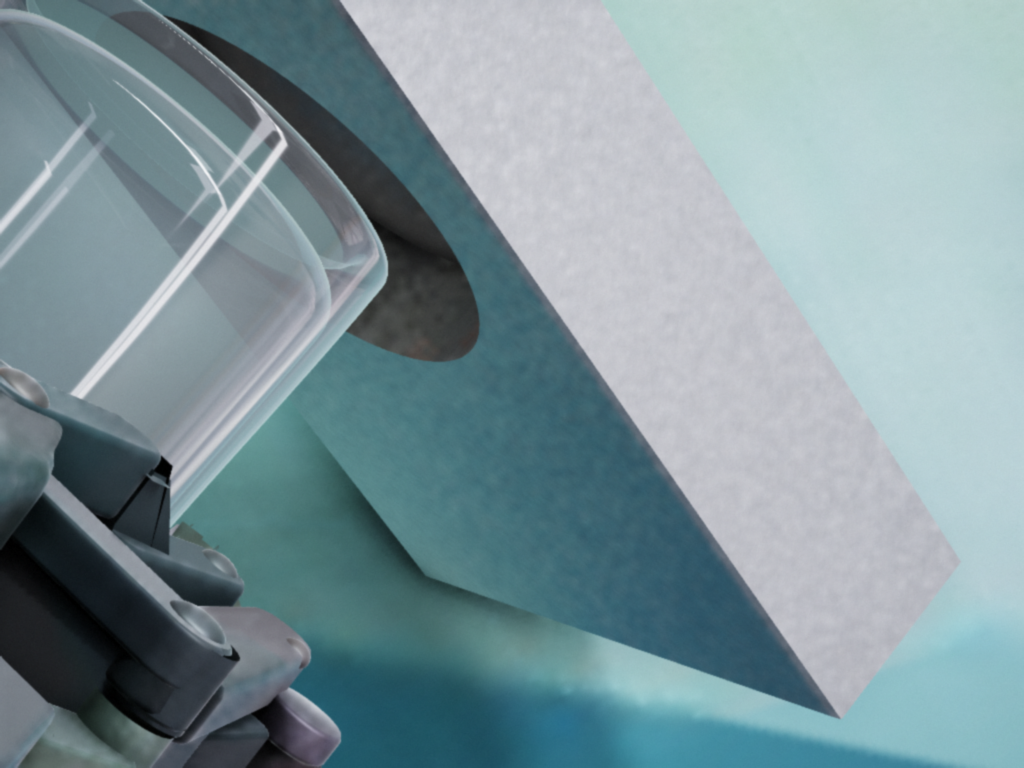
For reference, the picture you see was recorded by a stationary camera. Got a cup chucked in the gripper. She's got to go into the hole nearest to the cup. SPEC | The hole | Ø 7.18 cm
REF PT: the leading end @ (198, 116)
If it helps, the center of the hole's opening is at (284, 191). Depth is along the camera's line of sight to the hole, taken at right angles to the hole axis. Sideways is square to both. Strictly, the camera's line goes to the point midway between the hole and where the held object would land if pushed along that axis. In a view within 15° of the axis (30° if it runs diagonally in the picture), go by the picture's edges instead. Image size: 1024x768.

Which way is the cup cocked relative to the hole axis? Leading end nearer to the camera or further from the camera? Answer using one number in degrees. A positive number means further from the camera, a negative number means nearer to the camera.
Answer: -7.1
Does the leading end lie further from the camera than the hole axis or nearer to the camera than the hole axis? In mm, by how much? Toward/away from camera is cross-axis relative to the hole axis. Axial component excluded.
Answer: 17.4 mm nearer
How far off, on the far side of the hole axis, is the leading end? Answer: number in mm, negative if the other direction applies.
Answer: -17.4
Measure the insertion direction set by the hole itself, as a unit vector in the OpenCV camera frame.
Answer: [0.60, -0.72, 0.34]
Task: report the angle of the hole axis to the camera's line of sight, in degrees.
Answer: 70.0
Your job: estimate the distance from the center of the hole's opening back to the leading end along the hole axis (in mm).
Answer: 6.6
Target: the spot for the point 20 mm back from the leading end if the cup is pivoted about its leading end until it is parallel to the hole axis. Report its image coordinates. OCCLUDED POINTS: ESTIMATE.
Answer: (107, 216)
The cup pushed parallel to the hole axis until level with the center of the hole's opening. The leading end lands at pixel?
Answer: (227, 84)
